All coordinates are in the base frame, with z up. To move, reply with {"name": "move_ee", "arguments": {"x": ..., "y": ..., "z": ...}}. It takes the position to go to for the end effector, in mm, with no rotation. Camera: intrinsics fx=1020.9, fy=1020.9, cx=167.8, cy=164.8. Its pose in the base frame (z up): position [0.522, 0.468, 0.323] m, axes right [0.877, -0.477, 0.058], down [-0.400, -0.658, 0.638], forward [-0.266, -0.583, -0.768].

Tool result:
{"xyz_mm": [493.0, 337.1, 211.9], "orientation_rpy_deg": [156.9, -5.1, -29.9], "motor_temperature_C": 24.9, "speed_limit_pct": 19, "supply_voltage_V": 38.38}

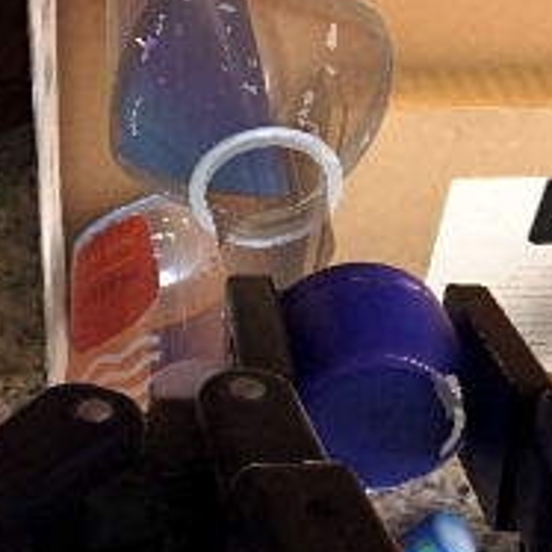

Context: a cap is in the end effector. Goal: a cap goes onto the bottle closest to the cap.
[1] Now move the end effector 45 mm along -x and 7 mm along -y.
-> {"name": "move_ee", "arguments": {"x": 448.0, "y": 330.1, "z": 211.9}}

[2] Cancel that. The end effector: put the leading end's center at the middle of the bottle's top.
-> {"name": "move_ee", "arguments": {"x": 479.5, "y": 324.3, "z": 175.0}}
